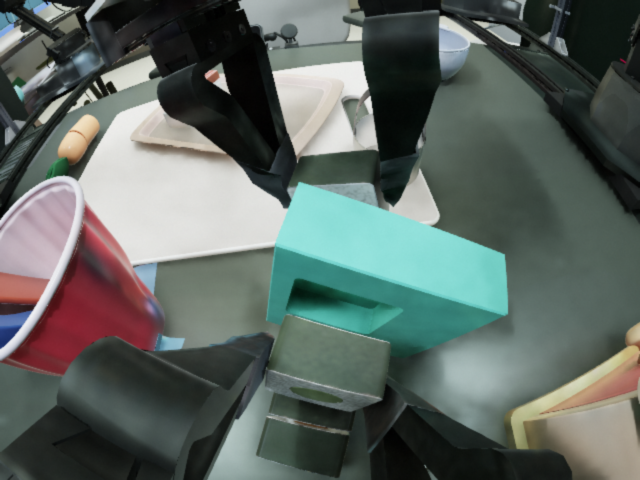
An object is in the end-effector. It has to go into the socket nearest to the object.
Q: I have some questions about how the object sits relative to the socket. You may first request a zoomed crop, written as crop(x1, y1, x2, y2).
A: crop(220, 210, 460, 450)
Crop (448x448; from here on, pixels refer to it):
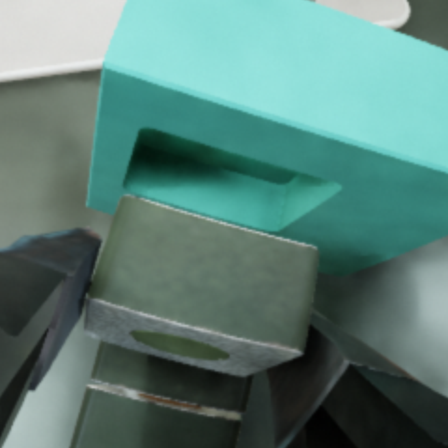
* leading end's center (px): (203, 247)
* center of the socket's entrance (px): (220, 189)
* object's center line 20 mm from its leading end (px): (180, 341)
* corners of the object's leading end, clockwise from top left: (123, 184), (323, 240), (262, 292), (110, 249)
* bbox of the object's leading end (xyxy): [110, 184, 323, 292]
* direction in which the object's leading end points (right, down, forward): [0.23, -0.74, 0.63]
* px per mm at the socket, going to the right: 4.8
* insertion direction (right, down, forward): [0.24, -0.82, 0.53]
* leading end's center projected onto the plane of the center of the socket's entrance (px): (218, 188)

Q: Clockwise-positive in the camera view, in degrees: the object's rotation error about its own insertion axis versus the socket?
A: -2°

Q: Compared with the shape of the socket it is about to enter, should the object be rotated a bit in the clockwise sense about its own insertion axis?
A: Yes

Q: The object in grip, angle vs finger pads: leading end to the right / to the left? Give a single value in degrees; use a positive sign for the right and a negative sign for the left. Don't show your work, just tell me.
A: -1

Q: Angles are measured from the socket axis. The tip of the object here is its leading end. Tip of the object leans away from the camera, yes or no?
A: Yes

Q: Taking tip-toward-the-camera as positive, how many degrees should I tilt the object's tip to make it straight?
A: 7 degrees

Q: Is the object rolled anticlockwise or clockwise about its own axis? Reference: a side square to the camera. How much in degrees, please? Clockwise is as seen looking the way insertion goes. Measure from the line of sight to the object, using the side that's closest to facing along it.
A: clockwise, 7°

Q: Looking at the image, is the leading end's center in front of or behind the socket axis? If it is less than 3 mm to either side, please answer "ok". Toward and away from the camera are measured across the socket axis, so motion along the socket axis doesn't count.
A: ok

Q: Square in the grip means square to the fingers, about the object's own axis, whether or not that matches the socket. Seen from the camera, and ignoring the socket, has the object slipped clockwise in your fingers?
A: No

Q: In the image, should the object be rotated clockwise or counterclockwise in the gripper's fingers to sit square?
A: clockwise
